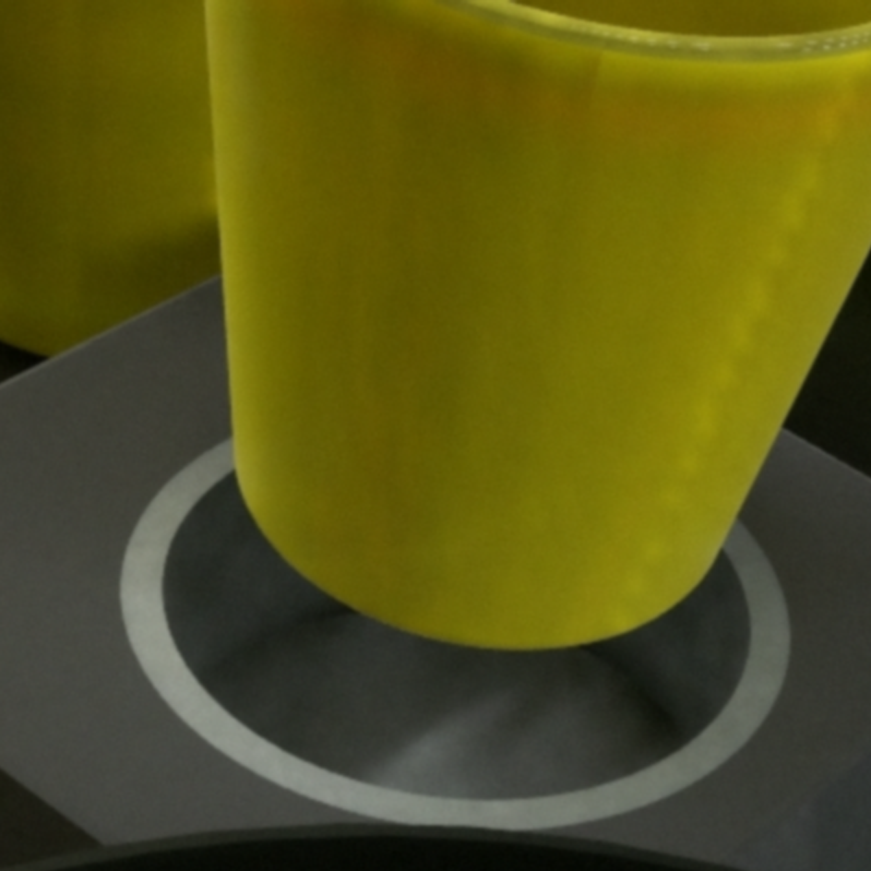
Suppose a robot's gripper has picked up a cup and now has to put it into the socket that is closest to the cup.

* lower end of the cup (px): [481, 484]
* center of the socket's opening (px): [460, 595]
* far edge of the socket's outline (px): [481, 422]
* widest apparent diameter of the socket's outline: 590 px
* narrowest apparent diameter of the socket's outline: 375 px
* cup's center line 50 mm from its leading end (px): [557, 109]
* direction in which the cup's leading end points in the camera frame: [-0.19, 0.72, 0.67]
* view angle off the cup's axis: 50 deg
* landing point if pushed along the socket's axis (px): [477, 512]
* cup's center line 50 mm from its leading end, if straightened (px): [530, 91]
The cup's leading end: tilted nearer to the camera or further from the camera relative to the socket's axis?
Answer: further
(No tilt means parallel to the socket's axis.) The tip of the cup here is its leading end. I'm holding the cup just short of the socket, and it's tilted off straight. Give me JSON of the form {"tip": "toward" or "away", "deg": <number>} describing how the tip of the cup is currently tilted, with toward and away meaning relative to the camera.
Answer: {"tip": "away", "deg": 3}
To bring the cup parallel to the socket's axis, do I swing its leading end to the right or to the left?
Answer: right
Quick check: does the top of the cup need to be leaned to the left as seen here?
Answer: Yes.
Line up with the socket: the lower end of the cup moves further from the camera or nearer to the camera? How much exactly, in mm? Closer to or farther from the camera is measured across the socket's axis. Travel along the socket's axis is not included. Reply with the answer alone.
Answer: nearer, 15 mm
